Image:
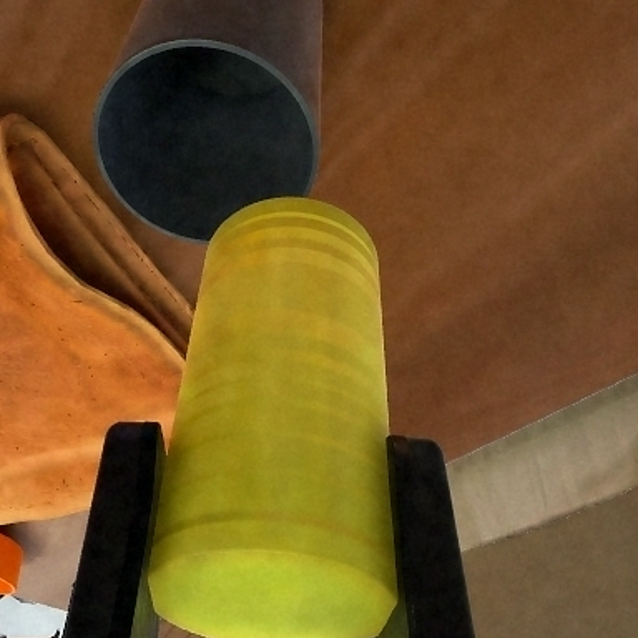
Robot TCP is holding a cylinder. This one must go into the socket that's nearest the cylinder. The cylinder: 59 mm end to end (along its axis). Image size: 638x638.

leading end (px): (290, 269)
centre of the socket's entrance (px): (205, 156)
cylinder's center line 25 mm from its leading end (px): (283, 380)
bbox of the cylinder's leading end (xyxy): [205, 195, 377, 329]
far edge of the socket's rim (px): (198, 240)
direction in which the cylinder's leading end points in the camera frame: [0.10, -0.77, 0.63]
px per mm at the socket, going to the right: 5.2
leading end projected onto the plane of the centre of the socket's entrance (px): (296, 181)
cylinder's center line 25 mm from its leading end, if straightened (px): (282, 383)
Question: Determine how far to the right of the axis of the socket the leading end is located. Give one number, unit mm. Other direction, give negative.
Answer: 18
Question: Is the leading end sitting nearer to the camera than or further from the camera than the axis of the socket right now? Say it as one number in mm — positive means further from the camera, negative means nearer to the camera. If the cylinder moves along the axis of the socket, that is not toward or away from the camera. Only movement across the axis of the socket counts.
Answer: 2
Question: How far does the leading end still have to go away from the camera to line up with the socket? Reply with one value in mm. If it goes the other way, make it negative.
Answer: -2
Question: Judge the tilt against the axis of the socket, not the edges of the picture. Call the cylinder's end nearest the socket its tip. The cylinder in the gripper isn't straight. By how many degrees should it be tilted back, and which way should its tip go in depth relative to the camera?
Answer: 1.8°, tip toward the camera
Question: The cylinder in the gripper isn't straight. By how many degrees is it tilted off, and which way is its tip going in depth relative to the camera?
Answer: 1.8°, tip away from the camera
